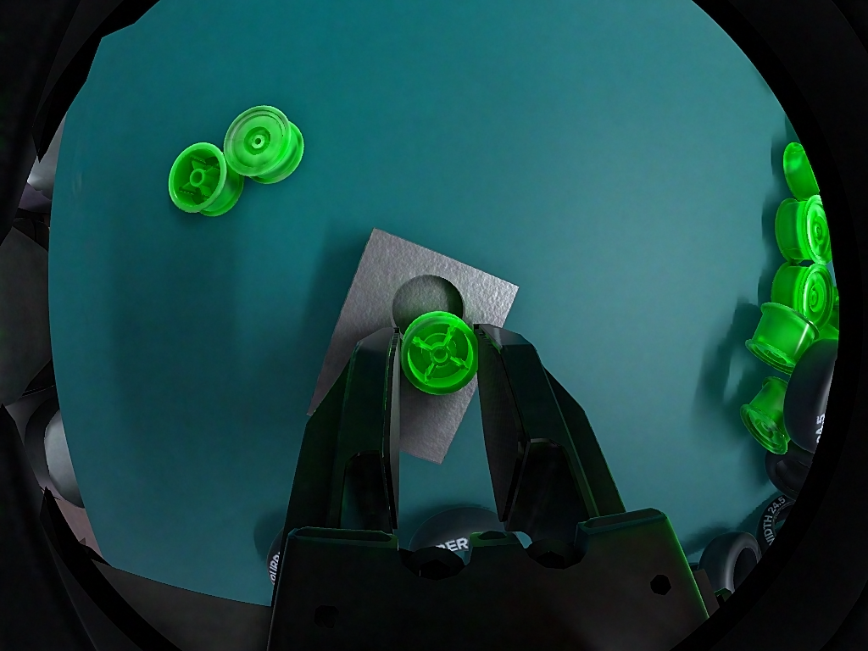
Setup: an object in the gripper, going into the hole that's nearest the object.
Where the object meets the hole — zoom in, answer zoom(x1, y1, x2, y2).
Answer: zoom(290, 180, 530, 420)
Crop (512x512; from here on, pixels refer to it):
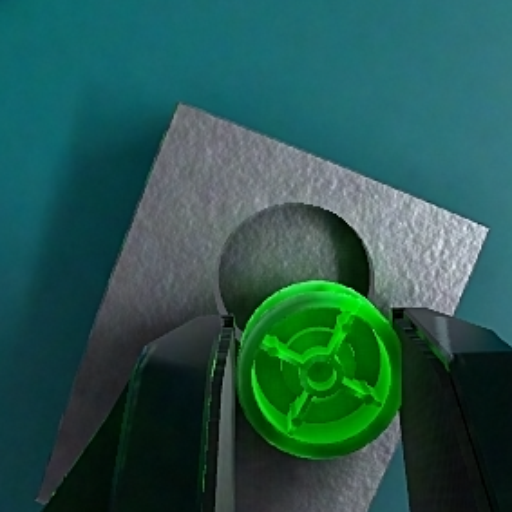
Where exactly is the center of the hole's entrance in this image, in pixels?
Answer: (294, 284)
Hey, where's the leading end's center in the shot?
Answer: (316, 357)
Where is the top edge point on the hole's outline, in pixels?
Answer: (294, 202)
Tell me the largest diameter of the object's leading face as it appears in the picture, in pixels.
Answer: 154 px
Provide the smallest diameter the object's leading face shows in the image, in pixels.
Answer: 149 px
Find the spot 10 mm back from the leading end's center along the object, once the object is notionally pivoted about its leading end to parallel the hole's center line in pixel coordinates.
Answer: (318, 374)
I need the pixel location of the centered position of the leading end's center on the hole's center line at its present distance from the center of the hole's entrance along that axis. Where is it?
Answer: (294, 287)
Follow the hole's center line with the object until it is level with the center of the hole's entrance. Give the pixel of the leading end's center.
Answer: (315, 352)
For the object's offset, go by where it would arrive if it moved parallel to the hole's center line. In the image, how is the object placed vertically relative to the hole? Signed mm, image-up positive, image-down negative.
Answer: -9 mm
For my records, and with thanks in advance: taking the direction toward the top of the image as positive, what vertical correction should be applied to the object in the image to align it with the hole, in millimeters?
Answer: +9 mm
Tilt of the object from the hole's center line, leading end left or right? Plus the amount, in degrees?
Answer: left, 1 degree
